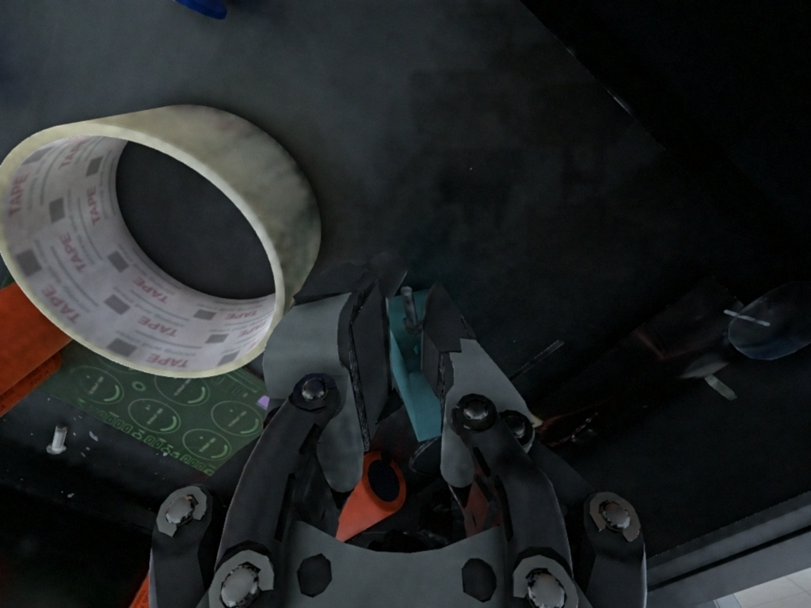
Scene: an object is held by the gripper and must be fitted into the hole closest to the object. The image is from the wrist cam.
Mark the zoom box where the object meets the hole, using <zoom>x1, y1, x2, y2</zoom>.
<zoom>310, 250, 460, 400</zoom>
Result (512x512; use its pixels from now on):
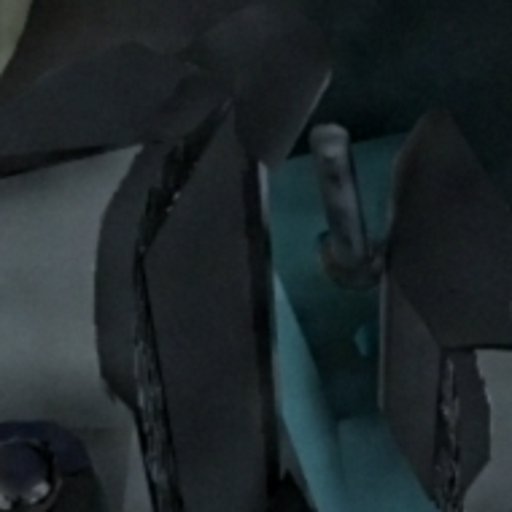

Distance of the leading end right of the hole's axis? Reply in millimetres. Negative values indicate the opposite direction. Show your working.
Leading end at (354, 265), hole at (397, 340)
Gap along the axis ≈ 6.9 mm
Pushed straight in, it lands at (361, 317)
Its miss has a component of 33.9 px left
Scale that way ≈ 9.33 px/mm
Offset = 33.9 / 9.33 = 3.6 mm
Final answer: -3.6

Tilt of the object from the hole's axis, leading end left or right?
Right

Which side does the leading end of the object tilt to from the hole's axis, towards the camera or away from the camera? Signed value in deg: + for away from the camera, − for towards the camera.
20

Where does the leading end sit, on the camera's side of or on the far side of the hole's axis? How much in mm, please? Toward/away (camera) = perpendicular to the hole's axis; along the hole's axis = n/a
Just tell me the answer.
Far side, 4.7 mm

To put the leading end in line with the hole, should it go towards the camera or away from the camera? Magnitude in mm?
Towards, 4.7 mm

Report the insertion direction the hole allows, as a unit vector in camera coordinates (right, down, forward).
[0.11, 0.85, 0.52]

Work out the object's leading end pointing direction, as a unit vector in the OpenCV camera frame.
[0.13, 0.61, 0.78]

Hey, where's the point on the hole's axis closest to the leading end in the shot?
(392, 287)

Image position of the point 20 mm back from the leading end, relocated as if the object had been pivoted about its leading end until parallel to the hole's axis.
(334, 98)
